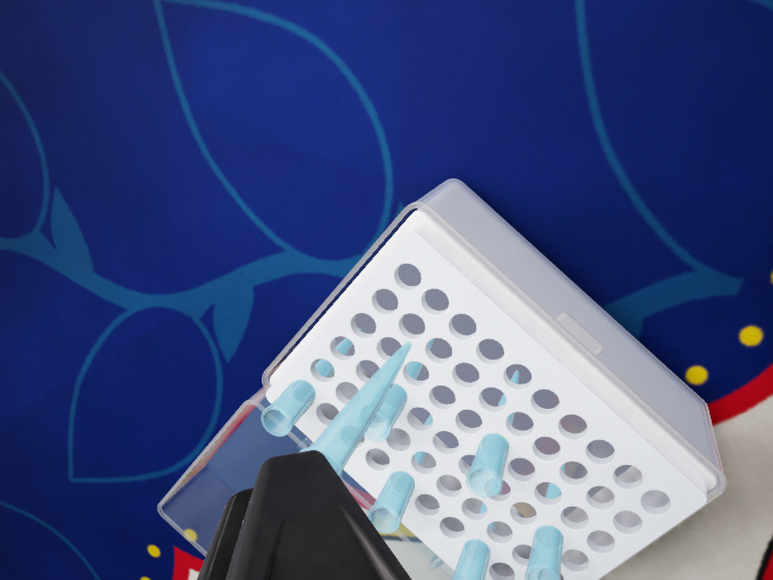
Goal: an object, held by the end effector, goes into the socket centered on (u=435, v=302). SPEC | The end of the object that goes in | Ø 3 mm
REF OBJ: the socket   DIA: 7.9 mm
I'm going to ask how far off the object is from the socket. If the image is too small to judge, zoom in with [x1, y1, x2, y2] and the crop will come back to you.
[360, 260, 550, 450]
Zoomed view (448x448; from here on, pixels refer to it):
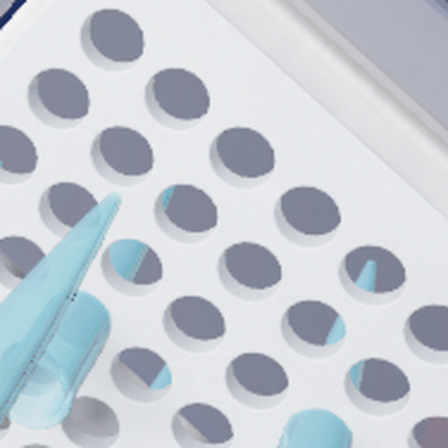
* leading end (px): (115, 198)
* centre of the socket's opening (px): (177, 100)
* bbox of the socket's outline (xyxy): [145, 68, 209, 130]
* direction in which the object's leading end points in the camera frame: [0.33, -0.36, 0.88]
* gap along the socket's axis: 37.5 mm
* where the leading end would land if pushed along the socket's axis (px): (201, 78)
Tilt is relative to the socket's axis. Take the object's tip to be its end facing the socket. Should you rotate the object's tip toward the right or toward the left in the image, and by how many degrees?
Toward the left, 1.7°
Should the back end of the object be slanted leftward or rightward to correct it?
It should be slanted rightward.
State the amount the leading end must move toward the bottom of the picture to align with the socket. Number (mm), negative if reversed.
+3.1
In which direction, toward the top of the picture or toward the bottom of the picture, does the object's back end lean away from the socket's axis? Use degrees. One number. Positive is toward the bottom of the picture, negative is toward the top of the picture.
+2.6
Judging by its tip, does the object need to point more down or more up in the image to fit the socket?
down
